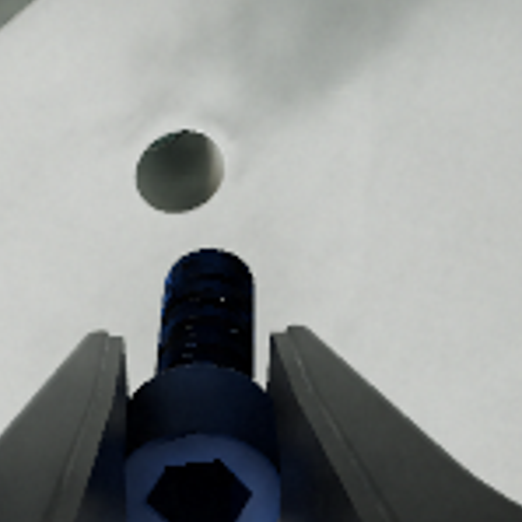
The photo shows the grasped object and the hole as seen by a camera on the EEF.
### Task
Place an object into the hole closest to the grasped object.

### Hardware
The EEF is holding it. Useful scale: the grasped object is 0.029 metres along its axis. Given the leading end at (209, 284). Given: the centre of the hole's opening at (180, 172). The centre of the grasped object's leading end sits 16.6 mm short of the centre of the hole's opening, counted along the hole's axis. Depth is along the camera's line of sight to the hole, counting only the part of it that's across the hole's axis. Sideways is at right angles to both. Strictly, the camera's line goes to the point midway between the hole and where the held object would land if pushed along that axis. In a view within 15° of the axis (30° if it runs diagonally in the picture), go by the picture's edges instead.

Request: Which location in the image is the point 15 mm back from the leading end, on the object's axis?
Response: (204, 385)
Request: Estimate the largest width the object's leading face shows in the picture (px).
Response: 91
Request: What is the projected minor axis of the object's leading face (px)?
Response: 76
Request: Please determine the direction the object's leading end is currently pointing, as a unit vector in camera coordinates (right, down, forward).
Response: [0.04, -0.61, 0.79]
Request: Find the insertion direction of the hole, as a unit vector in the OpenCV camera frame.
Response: [-0.22, -0.60, 0.77]
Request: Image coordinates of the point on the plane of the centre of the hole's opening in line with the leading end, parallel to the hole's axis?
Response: (170, 195)
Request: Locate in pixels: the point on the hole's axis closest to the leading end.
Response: (221, 260)
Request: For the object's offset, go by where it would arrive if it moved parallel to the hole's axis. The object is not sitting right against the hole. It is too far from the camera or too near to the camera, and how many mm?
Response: Too far from the camera, by 1.8 mm.
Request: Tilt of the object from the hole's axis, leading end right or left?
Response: right
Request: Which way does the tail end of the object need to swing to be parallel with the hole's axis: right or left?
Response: right
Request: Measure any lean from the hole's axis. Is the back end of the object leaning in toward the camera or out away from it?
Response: toward
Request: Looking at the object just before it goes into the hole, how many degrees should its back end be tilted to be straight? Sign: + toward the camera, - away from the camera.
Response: -6°
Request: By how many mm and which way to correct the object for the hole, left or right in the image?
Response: 1.9 mm right
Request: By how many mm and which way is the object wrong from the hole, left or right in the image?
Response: 1.9 mm left
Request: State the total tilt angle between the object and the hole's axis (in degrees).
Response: 15
